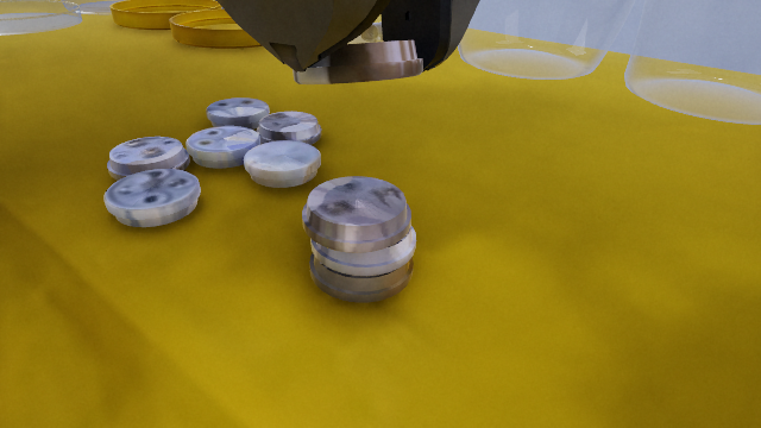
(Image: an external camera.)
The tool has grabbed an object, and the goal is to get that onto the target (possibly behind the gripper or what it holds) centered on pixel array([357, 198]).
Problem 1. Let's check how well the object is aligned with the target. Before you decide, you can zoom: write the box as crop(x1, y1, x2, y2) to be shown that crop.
crop(190, 0, 460, 270)
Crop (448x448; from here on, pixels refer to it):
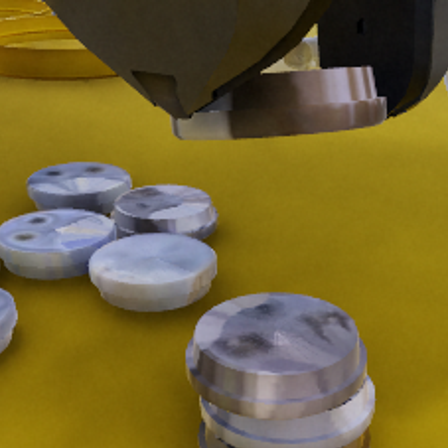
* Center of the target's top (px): [276, 330]
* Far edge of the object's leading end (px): [281, 124]
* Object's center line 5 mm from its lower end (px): [276, 87]
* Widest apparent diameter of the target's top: 163 px
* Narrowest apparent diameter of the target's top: 83 px
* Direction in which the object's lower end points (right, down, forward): [0.07, 0.94, 0.33]
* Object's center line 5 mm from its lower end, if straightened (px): [280, 88]
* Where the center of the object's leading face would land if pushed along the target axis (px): [278, 329]

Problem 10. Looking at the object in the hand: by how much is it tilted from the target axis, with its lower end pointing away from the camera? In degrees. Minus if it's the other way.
-13

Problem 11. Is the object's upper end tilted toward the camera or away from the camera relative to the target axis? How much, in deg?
Away, 13 deg

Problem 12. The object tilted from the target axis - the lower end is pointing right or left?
Right

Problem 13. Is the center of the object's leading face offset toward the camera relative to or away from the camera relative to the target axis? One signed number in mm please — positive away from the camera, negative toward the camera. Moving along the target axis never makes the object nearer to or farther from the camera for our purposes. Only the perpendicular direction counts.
0
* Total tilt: 14 deg
